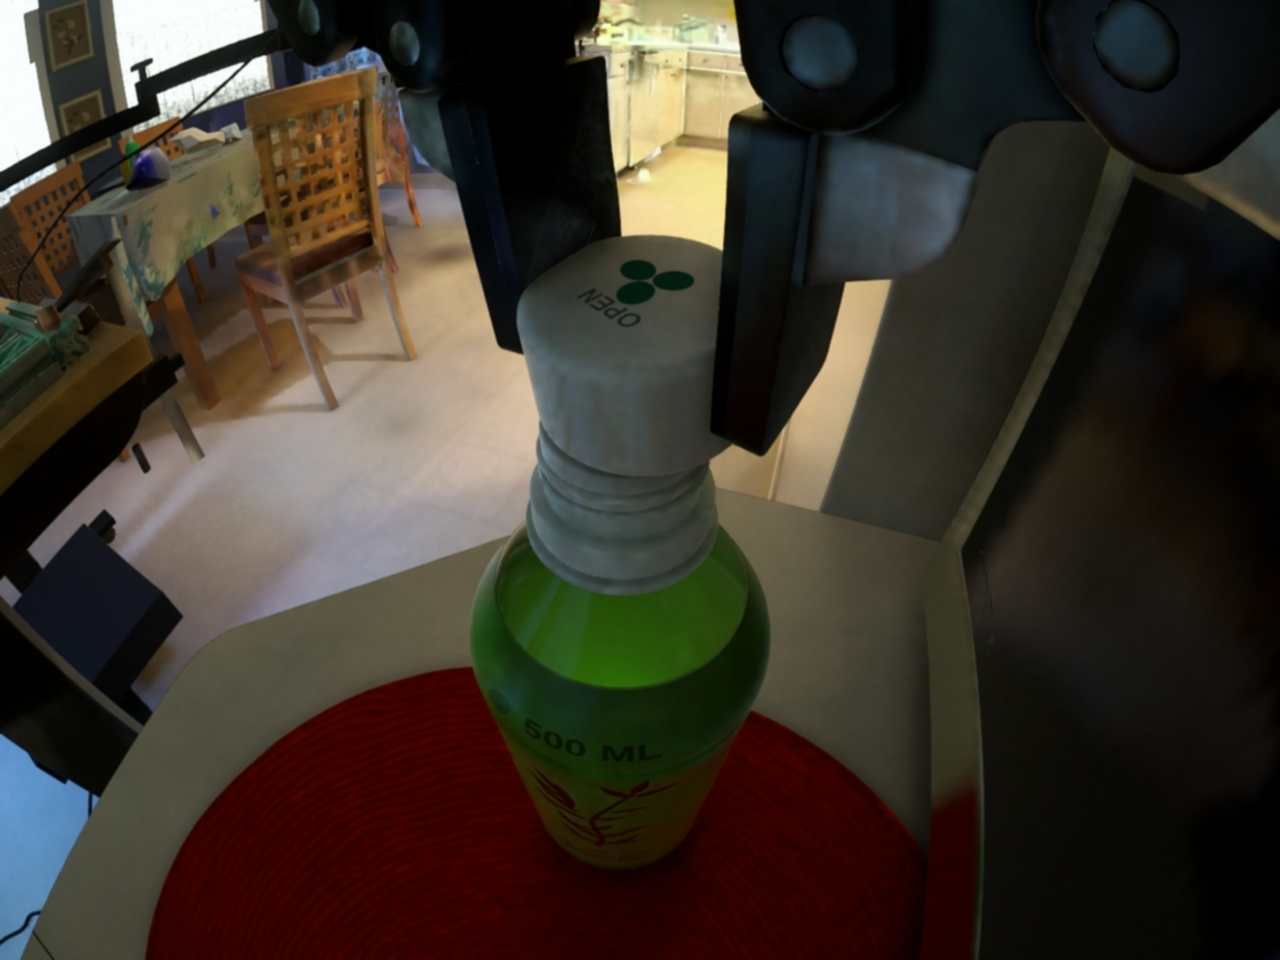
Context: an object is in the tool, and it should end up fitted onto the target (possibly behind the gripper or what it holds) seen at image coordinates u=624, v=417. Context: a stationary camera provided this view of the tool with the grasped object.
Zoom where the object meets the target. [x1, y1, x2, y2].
[460, 240, 880, 660]
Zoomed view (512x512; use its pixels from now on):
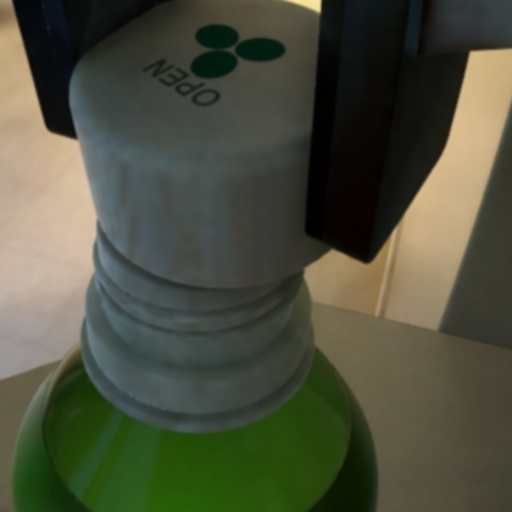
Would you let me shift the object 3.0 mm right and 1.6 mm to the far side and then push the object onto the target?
No. That move goes the wrong way. Tilt the object's top 5° right and 9° to the far side, pivoting on its bottom. Shift the object 3.0 mm left and 1.6 mm to the far side. Then push it straight on.
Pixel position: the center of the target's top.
(200, 216)
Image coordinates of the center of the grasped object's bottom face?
(227, 188)
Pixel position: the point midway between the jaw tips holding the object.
(243, 140)
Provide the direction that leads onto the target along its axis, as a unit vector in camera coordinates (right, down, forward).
[-0.04, 0.72, 0.69]
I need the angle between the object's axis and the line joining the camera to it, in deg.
46°
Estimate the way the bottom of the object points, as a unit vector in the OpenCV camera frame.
[0.05, 0.60, 0.80]
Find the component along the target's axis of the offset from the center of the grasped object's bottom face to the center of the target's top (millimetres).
5.4 mm
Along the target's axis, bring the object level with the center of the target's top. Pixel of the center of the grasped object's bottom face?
(225, 225)
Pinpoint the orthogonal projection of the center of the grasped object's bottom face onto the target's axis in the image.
(201, 178)
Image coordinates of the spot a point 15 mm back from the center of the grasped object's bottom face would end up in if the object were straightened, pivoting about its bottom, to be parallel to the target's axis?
(233, 68)
